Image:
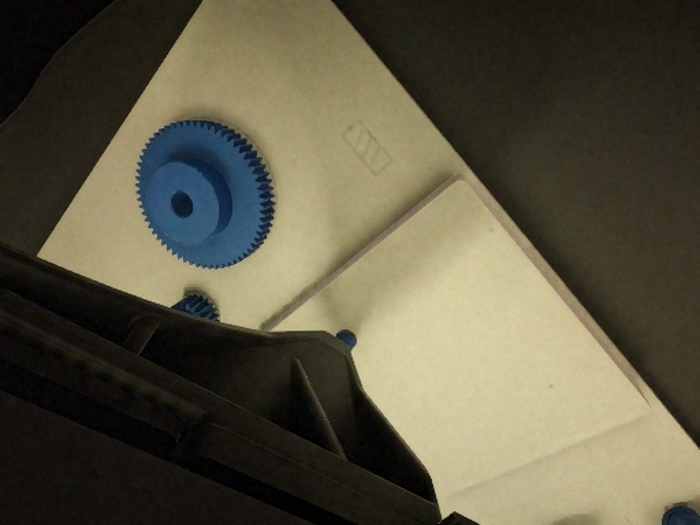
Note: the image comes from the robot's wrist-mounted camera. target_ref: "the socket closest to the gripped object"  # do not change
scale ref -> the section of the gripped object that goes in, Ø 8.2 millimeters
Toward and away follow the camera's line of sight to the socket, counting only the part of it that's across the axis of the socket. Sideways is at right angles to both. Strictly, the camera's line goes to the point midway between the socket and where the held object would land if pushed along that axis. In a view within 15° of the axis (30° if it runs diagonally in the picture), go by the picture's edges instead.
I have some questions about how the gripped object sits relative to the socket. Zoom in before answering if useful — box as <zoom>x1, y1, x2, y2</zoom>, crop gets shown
<zoom>290, 240, 430, 380</zoom>
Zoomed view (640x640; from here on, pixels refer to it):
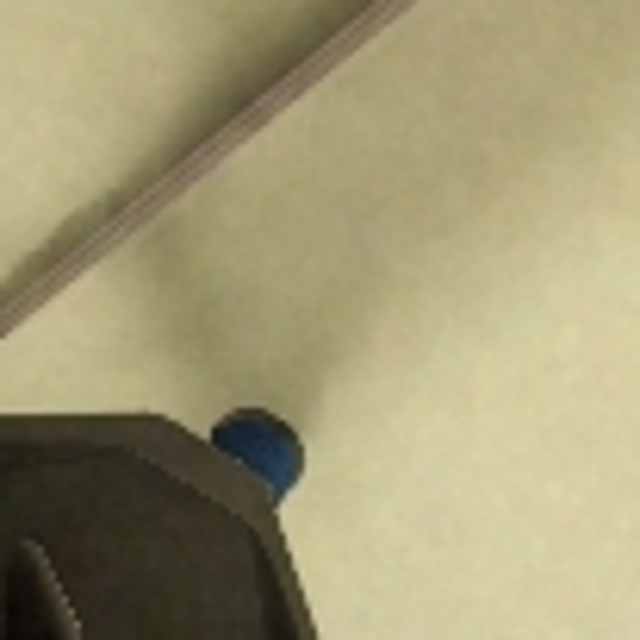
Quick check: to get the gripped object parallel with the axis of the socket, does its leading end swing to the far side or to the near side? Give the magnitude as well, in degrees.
Can't tell exactly from this view: somewhere between 8 degrees to the near side and 20 degrees to the far side. I'd look again from closer, or from another side.
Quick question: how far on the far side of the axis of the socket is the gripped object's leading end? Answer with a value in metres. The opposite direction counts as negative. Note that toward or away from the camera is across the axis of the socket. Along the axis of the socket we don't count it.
-0.0004
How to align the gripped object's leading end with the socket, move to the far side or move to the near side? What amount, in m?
Far side, 0.0004 m
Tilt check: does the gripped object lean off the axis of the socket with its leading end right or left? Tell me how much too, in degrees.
Hard to tell from this view: somewhere between 15 degrees left and 13 degrees right. I'd look again from closer, or from another side.
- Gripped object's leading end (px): [252, 460]
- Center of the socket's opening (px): [256, 454]
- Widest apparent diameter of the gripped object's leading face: 94 px
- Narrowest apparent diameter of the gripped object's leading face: 81 px
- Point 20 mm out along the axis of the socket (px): [183, 577]
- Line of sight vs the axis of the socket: 34 degrees
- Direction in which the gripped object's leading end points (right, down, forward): [0.25, -0.26, 0.93]
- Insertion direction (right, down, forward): [0.28, -0.32, 0.90]
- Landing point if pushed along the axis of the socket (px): [257, 450]
